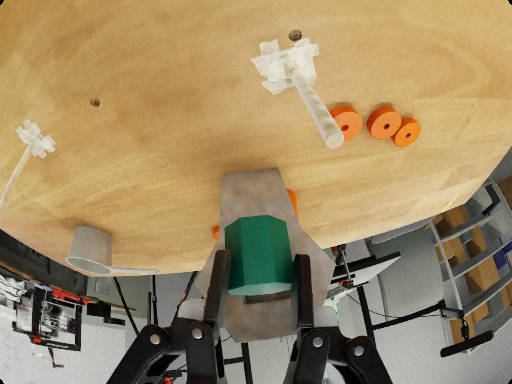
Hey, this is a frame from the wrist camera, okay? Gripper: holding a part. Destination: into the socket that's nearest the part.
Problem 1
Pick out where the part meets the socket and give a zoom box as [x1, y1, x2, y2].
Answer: [190, 210, 320, 340]
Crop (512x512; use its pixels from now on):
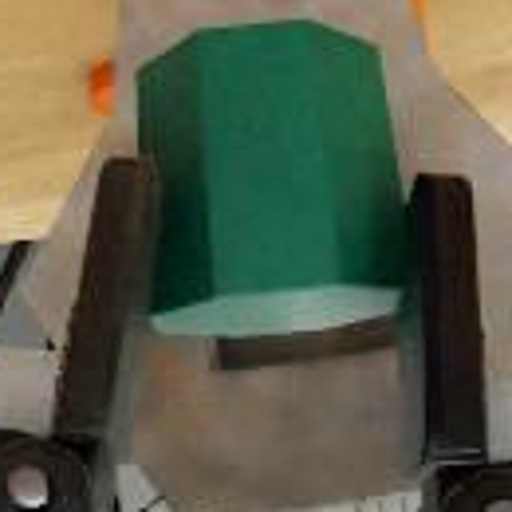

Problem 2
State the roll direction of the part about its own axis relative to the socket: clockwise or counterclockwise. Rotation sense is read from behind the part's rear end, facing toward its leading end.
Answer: clockwise

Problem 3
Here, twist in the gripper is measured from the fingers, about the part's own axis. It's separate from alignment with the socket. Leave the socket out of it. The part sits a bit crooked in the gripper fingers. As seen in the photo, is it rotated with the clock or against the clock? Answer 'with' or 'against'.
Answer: against

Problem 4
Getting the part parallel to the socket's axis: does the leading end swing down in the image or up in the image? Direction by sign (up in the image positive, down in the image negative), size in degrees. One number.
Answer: 0

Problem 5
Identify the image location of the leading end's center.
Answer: [274, 223]

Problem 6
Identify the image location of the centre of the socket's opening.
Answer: [299, 261]

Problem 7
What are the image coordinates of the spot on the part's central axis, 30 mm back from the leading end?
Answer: [264, 168]

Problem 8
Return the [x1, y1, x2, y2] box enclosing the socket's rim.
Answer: [189, 153, 417, 373]

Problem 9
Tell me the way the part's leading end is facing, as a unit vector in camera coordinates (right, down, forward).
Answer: [0.06, 0.57, 0.82]

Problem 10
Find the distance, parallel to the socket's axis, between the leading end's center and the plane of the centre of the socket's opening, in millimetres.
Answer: Unclear when looking along the axis: probably 21 to 40 mm. A side view would settle it.
